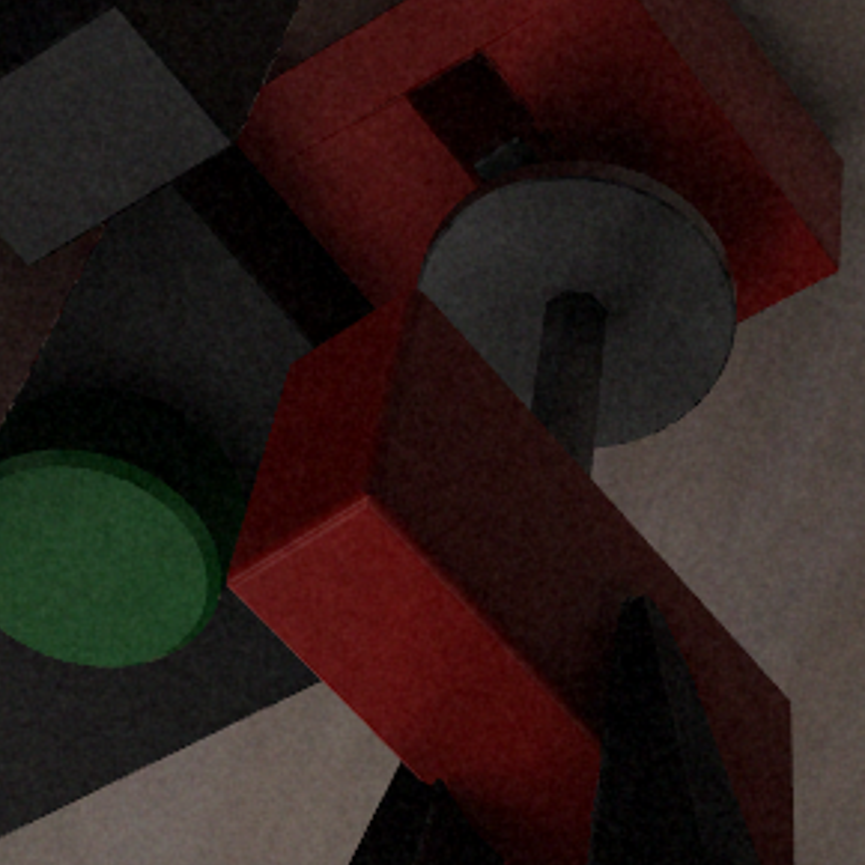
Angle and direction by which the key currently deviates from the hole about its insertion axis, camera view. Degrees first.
2° counterclockwise
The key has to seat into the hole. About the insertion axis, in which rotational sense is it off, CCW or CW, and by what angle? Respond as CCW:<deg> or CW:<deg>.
CCW:2
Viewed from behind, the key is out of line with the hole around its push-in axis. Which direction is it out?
Counterclockwise
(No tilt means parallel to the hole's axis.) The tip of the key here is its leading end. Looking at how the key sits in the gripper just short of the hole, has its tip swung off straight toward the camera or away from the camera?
Its tip has swung 3° away from the camera.
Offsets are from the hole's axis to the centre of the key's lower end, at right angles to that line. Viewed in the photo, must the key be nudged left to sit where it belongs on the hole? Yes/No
Yes
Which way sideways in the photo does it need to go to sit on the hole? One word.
left
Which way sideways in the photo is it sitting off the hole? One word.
right
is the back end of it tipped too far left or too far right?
right
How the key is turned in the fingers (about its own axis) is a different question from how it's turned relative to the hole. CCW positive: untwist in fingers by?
-13°
